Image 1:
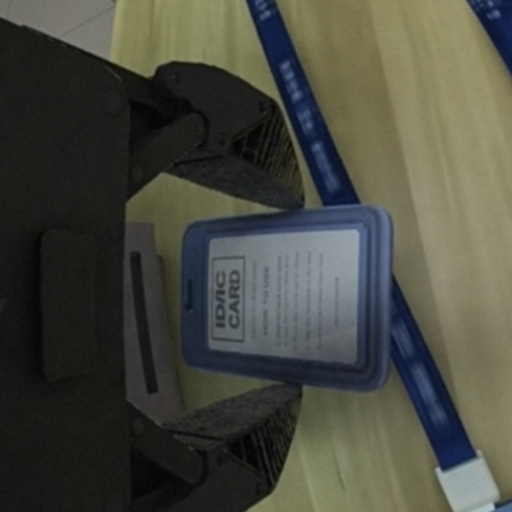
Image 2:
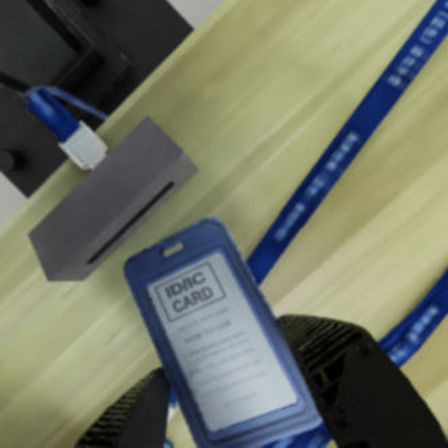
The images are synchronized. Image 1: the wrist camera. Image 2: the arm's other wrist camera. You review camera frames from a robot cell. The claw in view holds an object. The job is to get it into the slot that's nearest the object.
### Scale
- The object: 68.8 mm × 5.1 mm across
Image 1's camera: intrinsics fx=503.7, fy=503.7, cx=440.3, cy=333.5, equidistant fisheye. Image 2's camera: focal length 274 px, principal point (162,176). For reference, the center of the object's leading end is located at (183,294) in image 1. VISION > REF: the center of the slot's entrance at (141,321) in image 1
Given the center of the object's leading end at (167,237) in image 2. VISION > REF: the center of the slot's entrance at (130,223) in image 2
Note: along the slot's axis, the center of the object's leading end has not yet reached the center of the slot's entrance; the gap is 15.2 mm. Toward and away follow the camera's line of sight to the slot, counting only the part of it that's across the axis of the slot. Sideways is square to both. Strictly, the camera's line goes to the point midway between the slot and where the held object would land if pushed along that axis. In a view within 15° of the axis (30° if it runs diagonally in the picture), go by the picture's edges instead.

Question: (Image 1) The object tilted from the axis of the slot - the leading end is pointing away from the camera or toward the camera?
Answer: toward
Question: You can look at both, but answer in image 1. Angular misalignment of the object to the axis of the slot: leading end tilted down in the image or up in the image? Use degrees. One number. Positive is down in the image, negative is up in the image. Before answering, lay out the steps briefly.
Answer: Leading end at (183,294)
50 mm back along its center line: (260,296)
If it were straight, that would be at (237,262)
The difference has a component of 40.9 px down in the image
At about 2.43 px/mm, that's 40.9 / 2.43 = 16.8 mm
Its rear end leans asin(16.8 / 50) = 20° that way, so its leading end points up in the image
=> -20
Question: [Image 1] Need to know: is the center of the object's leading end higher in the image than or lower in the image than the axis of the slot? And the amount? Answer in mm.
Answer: higher, 0.1 mm
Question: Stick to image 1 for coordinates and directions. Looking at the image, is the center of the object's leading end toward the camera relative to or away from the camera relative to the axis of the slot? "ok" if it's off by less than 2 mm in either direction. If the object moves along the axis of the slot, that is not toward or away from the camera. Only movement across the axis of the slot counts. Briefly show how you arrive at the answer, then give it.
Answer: Image 1: leading end at (183,294), slot at (141,321)
Image 2: leading end at (167,237), slot at (130,223)
Let g be the gap along the axis, d the offset away from image 1's camera, and s the offset downward in image 1
s ≈ -0.1 mm
In image 1 it looks 23.6 mm out along the axis: 0.42 g + 0.91 d = 23.6
In image 2 it looks 19.7 mm out along the axis: 0.89 g + 0.32 d + 0.31 s = 19.7
Solving: g = 15.4 mm, d = 18.8 mm
=> away
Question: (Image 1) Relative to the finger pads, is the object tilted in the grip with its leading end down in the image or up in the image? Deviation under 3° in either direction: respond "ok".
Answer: ok
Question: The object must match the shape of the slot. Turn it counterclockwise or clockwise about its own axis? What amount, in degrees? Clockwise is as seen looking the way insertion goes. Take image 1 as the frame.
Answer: clockwise, 1°
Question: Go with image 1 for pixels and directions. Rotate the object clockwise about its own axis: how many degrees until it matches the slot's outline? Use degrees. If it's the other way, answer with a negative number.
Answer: 1
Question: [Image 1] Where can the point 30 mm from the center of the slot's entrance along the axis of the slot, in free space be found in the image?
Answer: (166,305)
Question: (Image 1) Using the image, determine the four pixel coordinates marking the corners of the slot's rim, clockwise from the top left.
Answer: (129,251), (140,251), (158,393), (147,395)
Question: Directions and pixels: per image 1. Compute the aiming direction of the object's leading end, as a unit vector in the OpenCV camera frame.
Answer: [-0.94, -0.06, 0.35]
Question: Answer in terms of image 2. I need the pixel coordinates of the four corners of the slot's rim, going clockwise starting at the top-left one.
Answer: (84,264), (171,180), (175,183), (91,264)
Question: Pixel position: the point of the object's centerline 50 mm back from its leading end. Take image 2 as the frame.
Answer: (206,320)
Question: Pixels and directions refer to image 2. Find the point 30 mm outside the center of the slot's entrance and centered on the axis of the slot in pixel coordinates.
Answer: (159,266)
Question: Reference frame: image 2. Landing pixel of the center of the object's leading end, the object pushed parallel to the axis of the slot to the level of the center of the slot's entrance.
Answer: (153,219)
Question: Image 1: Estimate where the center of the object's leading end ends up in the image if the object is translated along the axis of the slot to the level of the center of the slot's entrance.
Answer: (170,302)
